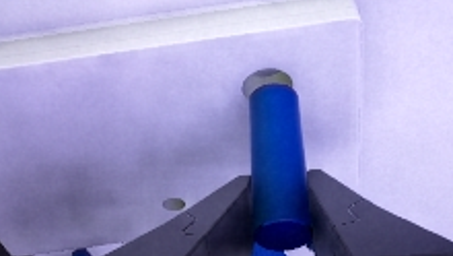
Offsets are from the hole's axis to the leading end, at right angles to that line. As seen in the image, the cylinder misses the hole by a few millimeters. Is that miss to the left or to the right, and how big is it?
To the right, 1.4 mm
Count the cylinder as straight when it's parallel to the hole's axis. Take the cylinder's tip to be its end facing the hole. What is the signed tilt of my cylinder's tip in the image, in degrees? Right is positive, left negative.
3°
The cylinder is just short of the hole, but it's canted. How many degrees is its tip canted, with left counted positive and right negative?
-3°
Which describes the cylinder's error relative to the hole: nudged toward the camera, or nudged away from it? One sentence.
It's nudged toward the camera.
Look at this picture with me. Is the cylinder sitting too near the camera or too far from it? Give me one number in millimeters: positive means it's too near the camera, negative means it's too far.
+2.1 mm
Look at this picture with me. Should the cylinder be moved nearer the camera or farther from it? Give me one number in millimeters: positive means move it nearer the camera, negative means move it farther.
-2.1 mm
